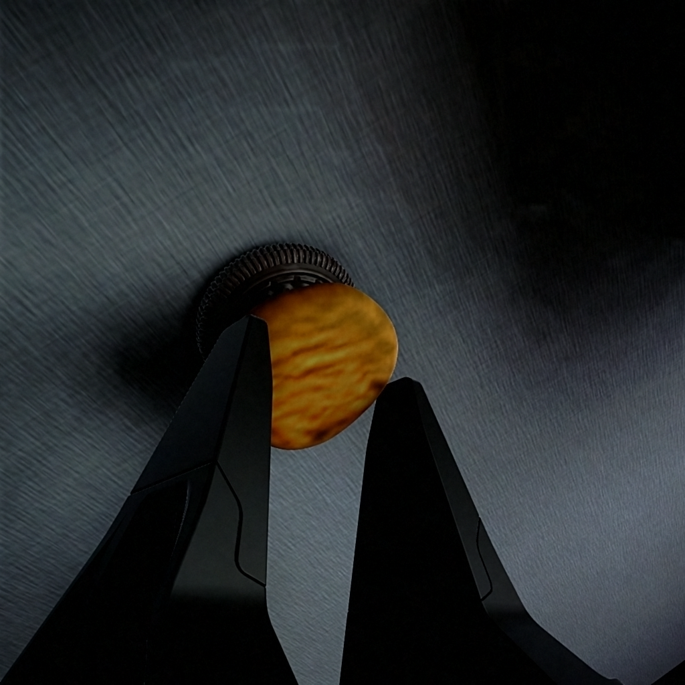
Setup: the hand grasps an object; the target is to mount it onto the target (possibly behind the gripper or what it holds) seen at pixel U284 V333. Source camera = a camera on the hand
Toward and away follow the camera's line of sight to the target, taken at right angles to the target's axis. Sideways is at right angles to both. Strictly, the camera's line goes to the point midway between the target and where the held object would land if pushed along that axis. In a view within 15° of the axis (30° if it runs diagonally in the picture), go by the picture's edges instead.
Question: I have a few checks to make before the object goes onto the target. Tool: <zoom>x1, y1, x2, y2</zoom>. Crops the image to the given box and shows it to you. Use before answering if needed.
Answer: <zoom>180, 210, 470, 500</zoom>
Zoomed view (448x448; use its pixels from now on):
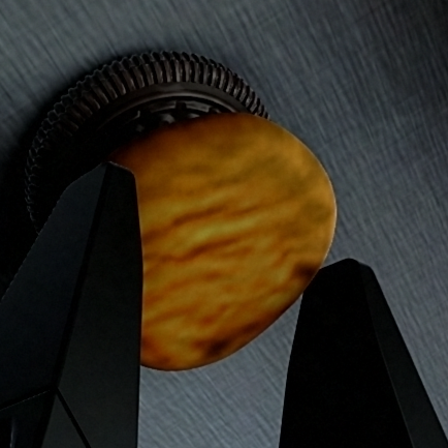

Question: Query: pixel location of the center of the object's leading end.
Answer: [192, 237]

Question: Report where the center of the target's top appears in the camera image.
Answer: [161, 191]

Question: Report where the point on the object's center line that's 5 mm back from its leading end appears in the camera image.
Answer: [205, 255]

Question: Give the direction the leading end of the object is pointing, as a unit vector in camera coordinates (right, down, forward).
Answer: [-0.42, -0.52, 0.75]

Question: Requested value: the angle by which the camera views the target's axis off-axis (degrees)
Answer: 38.2°

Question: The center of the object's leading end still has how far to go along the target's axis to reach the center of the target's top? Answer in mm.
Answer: 17.1 mm

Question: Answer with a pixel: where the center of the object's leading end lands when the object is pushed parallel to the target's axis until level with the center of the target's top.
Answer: [155, 179]

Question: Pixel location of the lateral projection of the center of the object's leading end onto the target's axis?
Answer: [198, 249]

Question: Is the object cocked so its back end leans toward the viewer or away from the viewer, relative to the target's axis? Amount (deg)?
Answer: Toward, 0.5°

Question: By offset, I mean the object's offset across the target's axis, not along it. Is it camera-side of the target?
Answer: Yes.

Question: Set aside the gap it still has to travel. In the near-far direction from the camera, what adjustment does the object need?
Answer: Move it farther from the camera.

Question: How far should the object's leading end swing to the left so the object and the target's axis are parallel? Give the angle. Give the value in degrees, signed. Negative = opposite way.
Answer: -1.0

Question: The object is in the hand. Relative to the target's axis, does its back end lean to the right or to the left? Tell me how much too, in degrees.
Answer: Right, 1.0°
